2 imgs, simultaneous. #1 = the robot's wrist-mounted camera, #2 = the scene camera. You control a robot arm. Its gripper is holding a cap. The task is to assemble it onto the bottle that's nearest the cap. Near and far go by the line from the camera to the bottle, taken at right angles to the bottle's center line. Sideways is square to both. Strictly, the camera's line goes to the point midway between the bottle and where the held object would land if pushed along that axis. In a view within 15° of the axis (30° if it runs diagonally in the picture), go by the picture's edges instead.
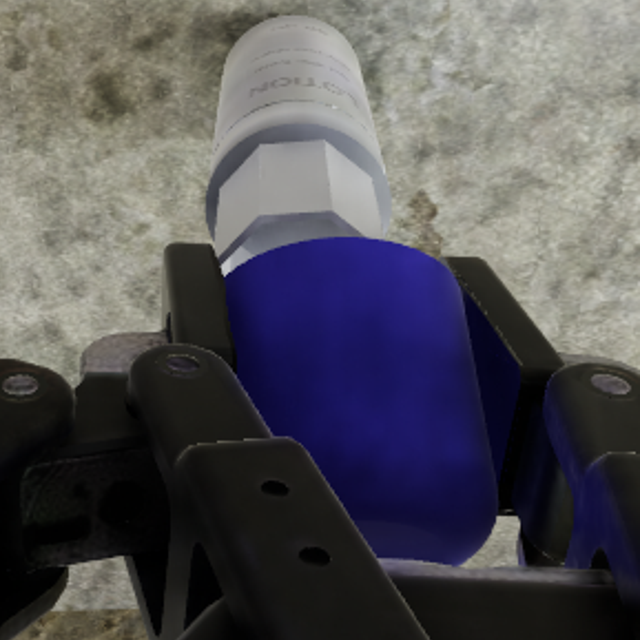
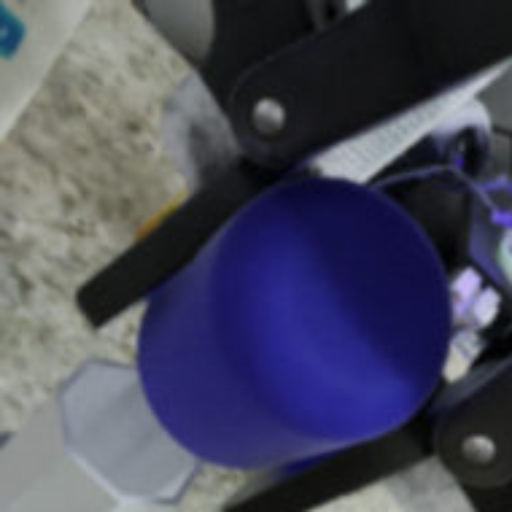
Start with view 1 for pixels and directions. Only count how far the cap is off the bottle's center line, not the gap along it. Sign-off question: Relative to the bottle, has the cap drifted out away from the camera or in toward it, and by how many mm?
In toward the camera, 7.4 mm
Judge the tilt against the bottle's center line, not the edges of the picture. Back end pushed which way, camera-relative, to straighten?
Toward the camera.
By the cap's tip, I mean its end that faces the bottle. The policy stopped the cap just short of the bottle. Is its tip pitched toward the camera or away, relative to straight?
Its tip is pitched toward the camera.
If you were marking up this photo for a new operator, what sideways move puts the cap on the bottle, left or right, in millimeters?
Left, 4.5 mm
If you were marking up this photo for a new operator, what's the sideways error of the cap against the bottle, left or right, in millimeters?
Right, 4.5 mm
